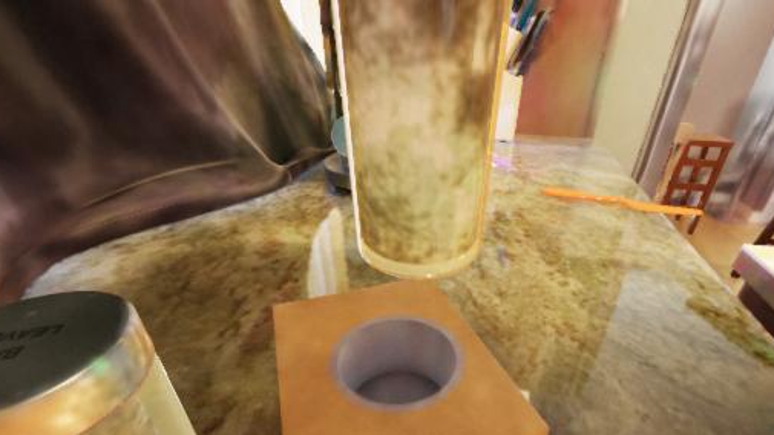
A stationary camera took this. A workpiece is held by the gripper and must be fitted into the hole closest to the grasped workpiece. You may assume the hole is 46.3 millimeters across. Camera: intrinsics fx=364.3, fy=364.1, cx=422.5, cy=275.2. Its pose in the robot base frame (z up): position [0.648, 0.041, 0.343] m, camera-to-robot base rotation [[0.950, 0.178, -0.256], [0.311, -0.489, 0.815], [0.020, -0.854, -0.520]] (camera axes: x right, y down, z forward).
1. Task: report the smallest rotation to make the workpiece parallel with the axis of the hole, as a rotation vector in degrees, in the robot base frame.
[-5, -1, 0]
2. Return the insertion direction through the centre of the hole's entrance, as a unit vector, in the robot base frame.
[0.00, 0.00, -1.00]
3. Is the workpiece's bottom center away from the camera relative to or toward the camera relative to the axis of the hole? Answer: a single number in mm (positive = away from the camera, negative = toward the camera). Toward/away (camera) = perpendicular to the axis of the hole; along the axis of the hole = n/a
12.2
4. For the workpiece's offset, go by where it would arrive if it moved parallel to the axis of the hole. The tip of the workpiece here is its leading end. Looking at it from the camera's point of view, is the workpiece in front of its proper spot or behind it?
behind
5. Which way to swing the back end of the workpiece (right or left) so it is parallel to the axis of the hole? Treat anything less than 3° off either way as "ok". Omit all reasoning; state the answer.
ok
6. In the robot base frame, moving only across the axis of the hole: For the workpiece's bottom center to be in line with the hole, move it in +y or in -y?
-y
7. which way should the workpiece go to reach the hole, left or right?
left
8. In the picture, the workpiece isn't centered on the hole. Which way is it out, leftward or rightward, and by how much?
Rightward, 8.3 mm
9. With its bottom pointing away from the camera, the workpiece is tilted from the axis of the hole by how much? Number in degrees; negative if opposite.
5
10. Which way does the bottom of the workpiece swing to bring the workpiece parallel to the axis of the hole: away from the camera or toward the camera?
Toward
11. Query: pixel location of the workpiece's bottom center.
(419, 246)
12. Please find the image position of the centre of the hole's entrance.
(397, 356)
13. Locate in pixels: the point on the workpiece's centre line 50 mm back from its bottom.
(421, 95)
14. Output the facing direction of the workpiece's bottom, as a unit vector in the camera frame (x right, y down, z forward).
[-0.02, 0.81, 0.59]
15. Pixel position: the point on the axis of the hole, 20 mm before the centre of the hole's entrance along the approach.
(396, 315)
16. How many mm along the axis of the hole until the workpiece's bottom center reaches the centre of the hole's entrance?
42.0 mm
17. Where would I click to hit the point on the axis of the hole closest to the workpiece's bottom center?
(395, 263)
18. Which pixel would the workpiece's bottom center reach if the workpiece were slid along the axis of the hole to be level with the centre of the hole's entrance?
(417, 335)
